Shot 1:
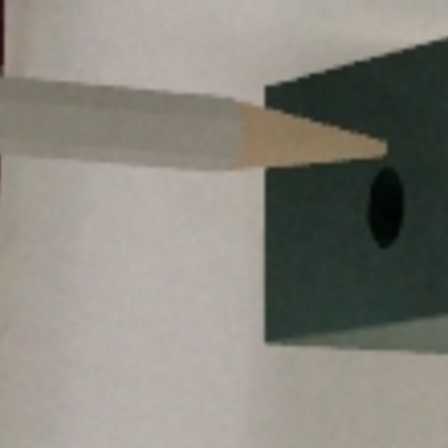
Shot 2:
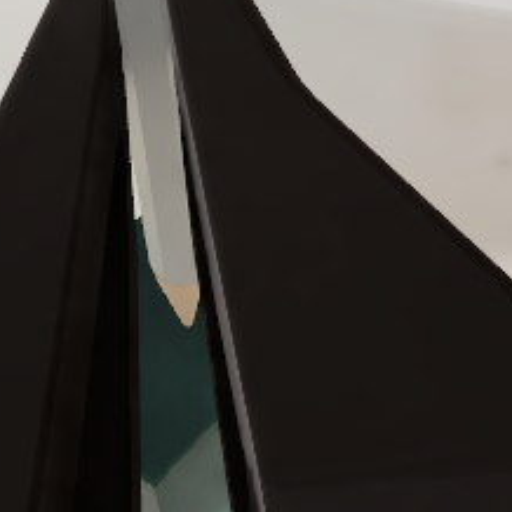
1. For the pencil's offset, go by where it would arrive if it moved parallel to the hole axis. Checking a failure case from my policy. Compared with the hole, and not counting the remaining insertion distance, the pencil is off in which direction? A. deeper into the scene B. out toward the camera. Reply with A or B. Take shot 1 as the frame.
B
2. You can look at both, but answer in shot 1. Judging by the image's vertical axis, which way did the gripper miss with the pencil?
Up
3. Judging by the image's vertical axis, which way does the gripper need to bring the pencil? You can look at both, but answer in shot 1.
Down
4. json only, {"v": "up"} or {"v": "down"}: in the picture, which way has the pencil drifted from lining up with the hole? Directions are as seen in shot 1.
{"v": "up"}
